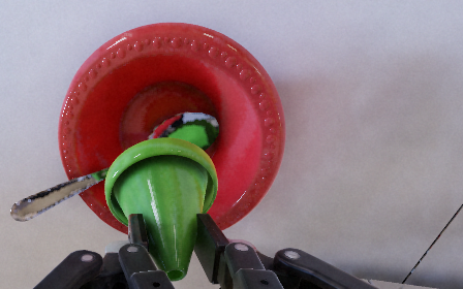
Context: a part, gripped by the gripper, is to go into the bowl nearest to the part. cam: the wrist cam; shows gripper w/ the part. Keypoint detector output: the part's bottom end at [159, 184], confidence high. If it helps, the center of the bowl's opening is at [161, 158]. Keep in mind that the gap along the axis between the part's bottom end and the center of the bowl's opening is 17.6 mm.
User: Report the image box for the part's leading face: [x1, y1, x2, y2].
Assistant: [105, 136, 214, 221]
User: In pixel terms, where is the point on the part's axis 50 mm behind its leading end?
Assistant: [170, 244]
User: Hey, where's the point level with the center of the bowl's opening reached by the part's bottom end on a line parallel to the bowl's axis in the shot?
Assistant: [162, 172]
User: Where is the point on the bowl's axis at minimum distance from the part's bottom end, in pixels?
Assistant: [158, 169]
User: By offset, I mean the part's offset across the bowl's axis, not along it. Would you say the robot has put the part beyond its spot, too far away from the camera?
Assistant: Yes
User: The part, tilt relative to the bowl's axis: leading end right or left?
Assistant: left
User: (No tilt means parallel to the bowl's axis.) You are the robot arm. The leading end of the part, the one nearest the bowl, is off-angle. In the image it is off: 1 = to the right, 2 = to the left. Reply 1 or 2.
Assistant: 2
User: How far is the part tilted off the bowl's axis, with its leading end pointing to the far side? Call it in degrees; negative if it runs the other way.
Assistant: -10
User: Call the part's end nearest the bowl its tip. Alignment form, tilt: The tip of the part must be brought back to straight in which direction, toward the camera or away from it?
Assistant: The tip must be brought back 10° away from the camera.
